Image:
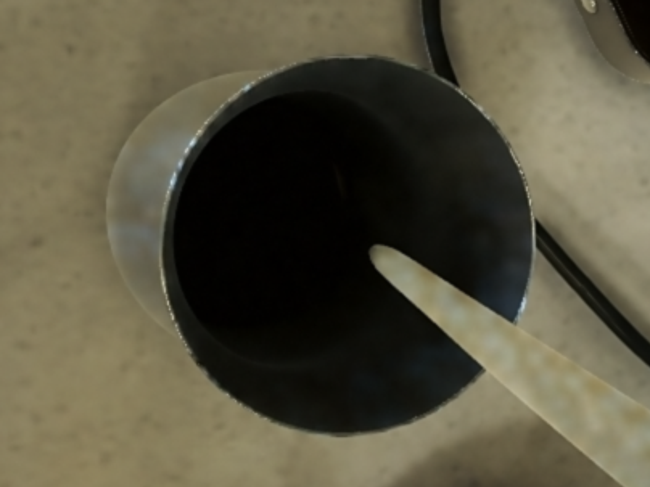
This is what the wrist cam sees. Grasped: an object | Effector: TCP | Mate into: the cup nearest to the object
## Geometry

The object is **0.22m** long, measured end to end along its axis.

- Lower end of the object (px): (375, 251)
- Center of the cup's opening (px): (360, 246)
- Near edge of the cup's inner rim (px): (173, 187)
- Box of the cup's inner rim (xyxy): [163, 58, 532, 430]
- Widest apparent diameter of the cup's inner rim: 377 px
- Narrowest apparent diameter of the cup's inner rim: 364 px
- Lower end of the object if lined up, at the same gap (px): (376, 251)
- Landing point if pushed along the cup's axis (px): (359, 246)
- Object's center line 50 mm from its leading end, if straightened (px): (459, 278)

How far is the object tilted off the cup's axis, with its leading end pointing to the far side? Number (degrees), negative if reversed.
6.3

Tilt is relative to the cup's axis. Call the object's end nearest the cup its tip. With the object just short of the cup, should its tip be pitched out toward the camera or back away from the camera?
Out toward the camera

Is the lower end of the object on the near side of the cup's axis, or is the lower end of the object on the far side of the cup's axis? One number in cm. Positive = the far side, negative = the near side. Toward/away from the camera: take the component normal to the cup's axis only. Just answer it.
-0.02

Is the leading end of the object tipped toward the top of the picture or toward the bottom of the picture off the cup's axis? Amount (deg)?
Up, 3.5°

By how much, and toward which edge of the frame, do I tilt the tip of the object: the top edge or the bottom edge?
3.5° toward the bottom edge
